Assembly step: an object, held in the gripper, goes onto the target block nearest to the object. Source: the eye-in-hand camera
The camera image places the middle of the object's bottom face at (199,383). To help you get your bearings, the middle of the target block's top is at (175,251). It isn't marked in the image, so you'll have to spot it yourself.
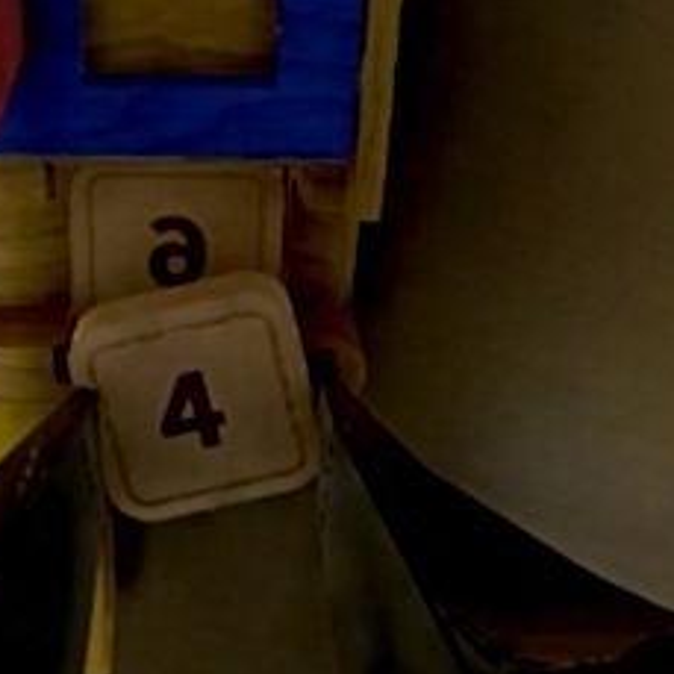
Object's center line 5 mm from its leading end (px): (198,401)
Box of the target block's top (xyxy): [63, 152, 288, 342]
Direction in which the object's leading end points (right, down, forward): [-0.02, -0.31, 0.95]
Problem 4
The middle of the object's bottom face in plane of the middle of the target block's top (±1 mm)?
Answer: No
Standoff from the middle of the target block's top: 10.1 mm
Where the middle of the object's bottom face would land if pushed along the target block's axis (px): (198,340)
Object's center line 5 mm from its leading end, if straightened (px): (199,407)
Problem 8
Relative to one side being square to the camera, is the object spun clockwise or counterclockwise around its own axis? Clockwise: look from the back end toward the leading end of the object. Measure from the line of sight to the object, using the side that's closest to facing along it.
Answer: Counterclockwise
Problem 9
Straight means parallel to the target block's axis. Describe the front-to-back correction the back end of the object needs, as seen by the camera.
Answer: Leaning away from the camera
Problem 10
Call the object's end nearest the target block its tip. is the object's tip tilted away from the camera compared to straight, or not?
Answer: yes
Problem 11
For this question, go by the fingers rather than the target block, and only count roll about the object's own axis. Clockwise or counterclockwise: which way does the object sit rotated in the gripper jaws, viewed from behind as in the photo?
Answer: Counterclockwise
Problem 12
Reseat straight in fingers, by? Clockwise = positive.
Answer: +13°
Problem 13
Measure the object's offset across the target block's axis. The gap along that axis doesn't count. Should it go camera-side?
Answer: Yes.
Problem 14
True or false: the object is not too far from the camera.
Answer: False
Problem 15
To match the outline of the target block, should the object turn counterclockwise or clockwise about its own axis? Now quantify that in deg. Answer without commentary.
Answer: Clockwise, 15°
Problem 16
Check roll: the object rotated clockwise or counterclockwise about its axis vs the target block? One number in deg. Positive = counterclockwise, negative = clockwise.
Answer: +15
